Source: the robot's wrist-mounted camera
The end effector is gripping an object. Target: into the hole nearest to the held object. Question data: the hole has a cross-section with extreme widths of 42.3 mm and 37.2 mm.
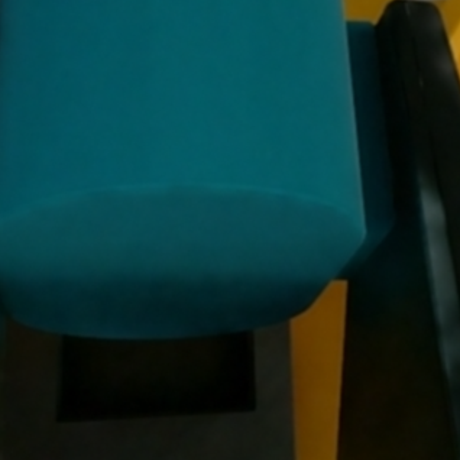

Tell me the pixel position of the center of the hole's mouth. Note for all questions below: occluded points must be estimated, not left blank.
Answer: (157, 327)
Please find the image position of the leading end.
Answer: (160, 233)
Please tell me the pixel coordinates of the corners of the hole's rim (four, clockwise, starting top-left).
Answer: (59, 244), (251, 239), (256, 411), (55, 423)
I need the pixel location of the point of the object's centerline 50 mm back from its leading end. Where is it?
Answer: (176, 88)
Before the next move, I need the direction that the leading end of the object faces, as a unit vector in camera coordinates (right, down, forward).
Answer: [-0.17, 0.44, 0.88]
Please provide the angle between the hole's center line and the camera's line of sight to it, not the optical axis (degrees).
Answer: 1 degree
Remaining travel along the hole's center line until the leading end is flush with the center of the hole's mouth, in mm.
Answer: Can't tell exactly from nearly end-on: roughly 48 to 69 mm. A look from the side would help.
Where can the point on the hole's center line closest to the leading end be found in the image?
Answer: (164, 322)
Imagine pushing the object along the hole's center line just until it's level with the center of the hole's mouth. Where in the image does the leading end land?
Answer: (154, 265)
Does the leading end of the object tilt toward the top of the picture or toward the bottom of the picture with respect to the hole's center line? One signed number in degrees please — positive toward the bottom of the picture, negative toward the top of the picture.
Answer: 11
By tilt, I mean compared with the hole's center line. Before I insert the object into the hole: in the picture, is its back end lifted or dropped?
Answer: Lifted
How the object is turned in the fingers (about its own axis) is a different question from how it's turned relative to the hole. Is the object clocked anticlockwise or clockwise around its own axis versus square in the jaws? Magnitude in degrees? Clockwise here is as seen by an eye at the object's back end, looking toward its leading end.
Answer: anticlockwise, 1 degree
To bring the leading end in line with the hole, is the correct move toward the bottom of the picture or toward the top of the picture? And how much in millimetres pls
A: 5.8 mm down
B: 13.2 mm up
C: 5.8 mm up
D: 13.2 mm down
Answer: D
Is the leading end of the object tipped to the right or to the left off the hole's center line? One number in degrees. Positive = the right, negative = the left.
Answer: 0
